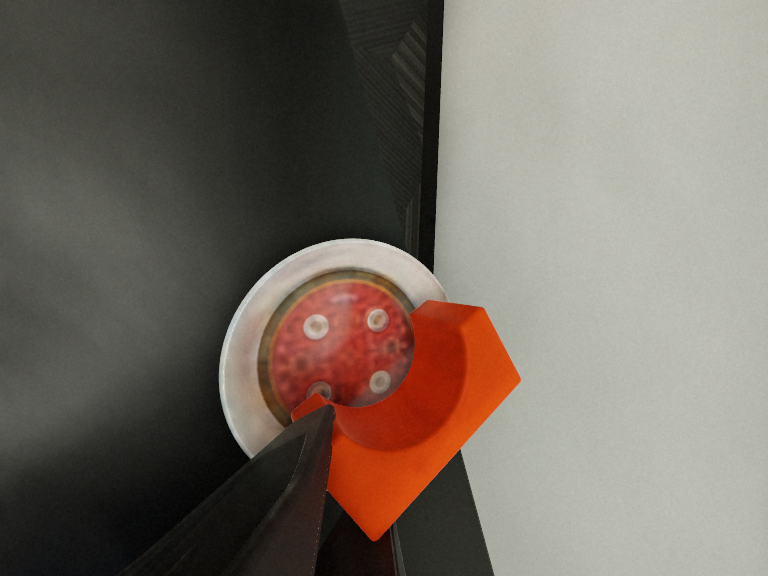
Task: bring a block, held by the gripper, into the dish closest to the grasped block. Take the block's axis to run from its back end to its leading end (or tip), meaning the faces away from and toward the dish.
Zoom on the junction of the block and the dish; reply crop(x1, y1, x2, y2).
crop(120, 146, 550, 576)
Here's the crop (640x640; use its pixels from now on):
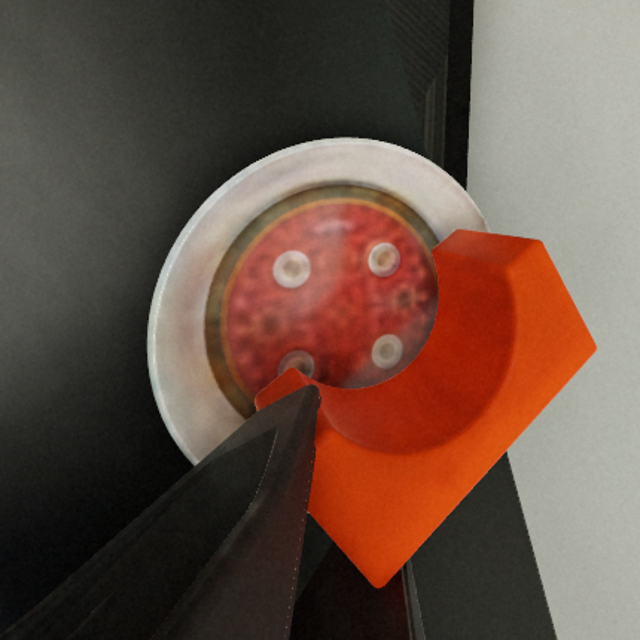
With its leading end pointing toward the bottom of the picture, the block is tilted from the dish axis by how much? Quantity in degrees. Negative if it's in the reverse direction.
-1
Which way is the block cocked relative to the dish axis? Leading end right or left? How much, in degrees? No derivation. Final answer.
right, 1 degree
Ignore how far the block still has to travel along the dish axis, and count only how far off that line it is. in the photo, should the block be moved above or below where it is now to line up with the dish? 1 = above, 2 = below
1
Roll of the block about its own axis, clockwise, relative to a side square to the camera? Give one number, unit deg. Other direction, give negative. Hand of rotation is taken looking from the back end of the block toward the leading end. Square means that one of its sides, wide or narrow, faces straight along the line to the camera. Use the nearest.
16
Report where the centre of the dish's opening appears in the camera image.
[357, 325]
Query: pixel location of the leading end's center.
[396, 350]
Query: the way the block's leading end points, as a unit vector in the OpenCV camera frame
[-0.42, -0.04, 0.91]
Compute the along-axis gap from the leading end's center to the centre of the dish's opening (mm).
2.8 mm
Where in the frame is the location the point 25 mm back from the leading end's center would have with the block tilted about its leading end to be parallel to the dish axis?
[455, 391]
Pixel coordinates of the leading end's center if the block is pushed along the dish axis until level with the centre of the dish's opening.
[391, 346]
